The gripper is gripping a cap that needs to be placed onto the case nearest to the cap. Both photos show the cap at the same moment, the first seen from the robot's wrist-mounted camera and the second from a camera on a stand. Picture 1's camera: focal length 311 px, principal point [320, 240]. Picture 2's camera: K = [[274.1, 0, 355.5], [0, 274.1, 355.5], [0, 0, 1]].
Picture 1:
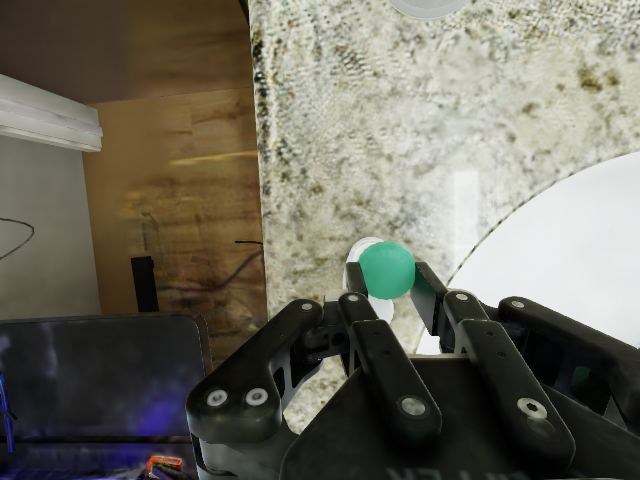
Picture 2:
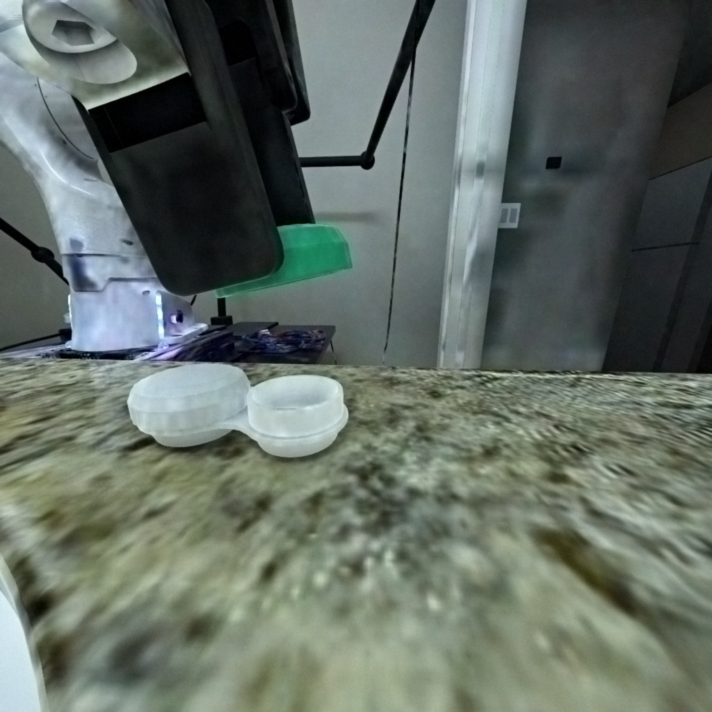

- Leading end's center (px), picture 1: [385, 268]
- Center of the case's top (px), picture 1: [371, 261]
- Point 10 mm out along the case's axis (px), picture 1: [372, 264]
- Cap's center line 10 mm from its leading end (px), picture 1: [387, 276]
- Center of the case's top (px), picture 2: [296, 389]
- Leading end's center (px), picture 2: [287, 283]
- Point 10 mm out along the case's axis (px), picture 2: [294, 356]
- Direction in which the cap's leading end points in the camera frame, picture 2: [0.21, 0.94, 0.29]
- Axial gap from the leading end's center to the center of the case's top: 29.8 mm
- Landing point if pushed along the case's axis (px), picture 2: [294, 398]
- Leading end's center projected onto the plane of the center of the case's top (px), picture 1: [381, 259]

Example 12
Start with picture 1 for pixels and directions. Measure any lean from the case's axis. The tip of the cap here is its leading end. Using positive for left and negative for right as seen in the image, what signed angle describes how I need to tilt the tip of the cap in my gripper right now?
-3°

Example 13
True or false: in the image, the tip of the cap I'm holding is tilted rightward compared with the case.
False

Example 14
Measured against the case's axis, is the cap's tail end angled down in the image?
Yes

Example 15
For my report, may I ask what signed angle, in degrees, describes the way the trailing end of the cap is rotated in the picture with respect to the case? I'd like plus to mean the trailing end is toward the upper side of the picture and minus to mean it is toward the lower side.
-12°

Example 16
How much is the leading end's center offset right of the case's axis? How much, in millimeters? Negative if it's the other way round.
6.4

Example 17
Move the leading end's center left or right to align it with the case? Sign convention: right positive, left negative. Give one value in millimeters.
-6.4

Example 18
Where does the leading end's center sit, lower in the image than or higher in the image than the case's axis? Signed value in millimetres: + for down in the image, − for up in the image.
-1.6

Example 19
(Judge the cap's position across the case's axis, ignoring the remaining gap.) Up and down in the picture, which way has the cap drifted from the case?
Up
